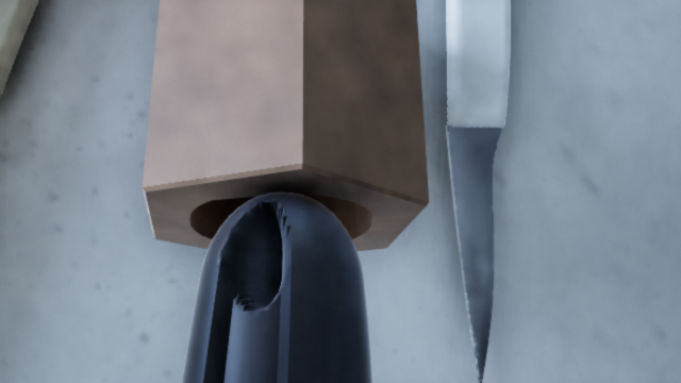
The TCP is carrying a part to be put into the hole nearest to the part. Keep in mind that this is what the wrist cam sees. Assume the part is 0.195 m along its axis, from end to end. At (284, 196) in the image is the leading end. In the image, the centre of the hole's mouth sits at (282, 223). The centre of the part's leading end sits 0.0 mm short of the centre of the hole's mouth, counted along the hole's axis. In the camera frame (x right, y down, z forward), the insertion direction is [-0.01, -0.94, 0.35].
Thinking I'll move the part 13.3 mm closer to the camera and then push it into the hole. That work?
Not yet. That move goes the wrong way. Shift the part 13.3 mm farther from the camera. Then push it straight in.
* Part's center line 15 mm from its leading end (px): (280, 300)
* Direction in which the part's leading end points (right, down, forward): [0.01, -0.95, 0.32]
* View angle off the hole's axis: 72 deg
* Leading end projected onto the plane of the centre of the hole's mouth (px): (284, 195)
